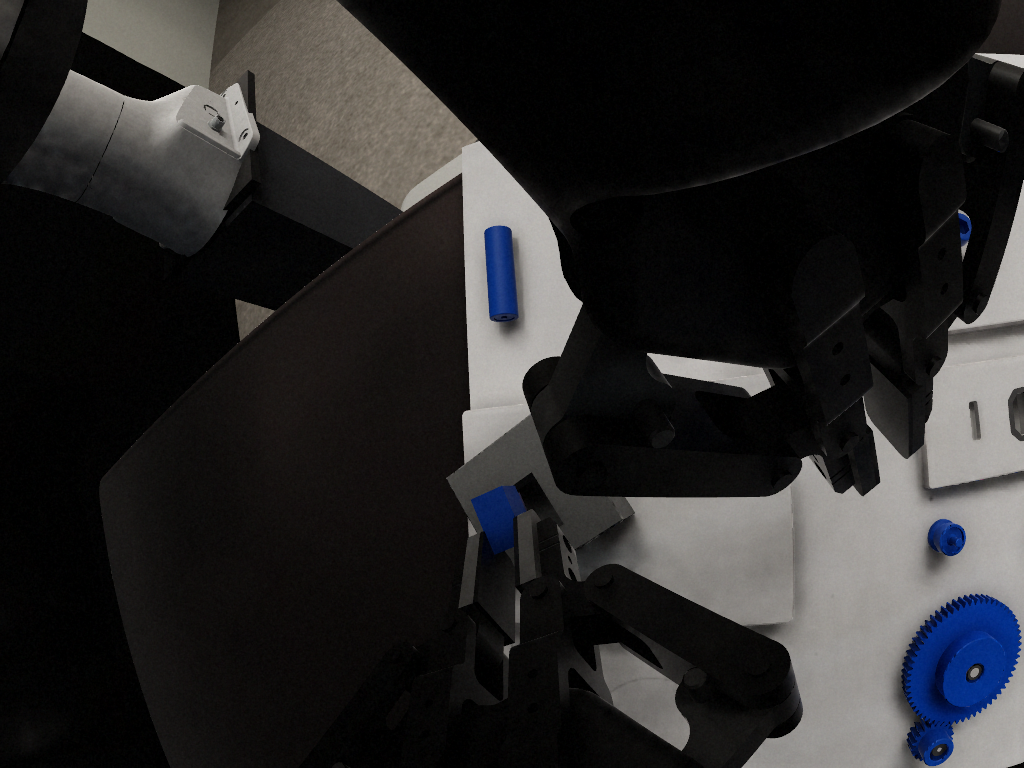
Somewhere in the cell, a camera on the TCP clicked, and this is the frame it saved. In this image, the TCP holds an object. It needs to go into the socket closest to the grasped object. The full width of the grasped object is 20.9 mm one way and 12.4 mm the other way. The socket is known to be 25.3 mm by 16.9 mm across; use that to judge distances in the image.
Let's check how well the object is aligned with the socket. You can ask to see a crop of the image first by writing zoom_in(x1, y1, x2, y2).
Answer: zoom_in(450, 410, 620, 580)
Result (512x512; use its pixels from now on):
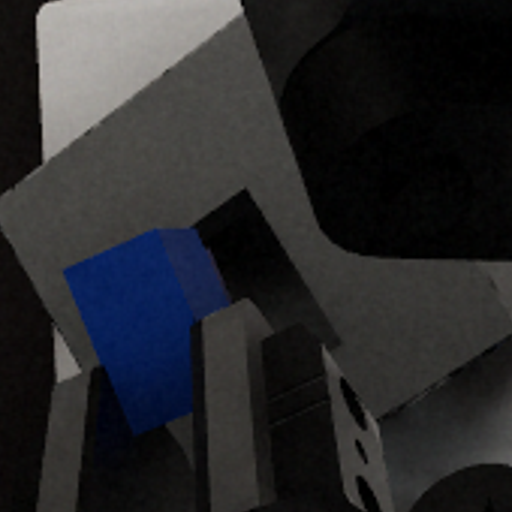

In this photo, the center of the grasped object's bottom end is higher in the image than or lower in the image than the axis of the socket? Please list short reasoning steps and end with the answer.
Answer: Leading end at (206, 319), socket at (246, 296)
Gap along the axis ≈ 13.7 mm
Pushed straight in, it lands at (248, 308)
Its miss has a component of 11.4 px toward the bottom of the picture
Scale that way ≈ 7.21 px/mm
Offset = 11.4 / 7.21 = 1.6 mm
Answer: lower

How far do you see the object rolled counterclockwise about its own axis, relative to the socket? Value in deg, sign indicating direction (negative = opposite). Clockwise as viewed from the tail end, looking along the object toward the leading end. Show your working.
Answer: Across its leading end, its midline runs from (181, 261) to (231, 377)
Matched to the socket, that would run from (173, 265) to (239, 373)
So it's rolled about 9° clockwise
Answer: -9

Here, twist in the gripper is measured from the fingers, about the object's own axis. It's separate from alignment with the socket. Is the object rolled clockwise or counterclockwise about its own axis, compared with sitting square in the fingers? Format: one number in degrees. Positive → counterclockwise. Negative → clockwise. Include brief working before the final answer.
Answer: Across its leading end, its midline runs from (181, 261) to (231, 377)
Square in the fingers, that would run from (180, 261) to (232, 377)
So it's rolled about 1° clockwise
Answer: -1

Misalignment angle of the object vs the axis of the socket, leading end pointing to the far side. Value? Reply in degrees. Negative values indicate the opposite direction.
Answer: +9

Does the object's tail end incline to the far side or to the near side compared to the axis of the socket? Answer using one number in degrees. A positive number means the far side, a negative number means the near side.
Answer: -9

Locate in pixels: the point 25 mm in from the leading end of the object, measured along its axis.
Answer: (145, 332)

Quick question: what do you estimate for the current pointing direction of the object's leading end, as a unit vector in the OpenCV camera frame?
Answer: [0.29, 0.19, 0.94]

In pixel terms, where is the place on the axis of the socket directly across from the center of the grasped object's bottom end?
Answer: (204, 307)
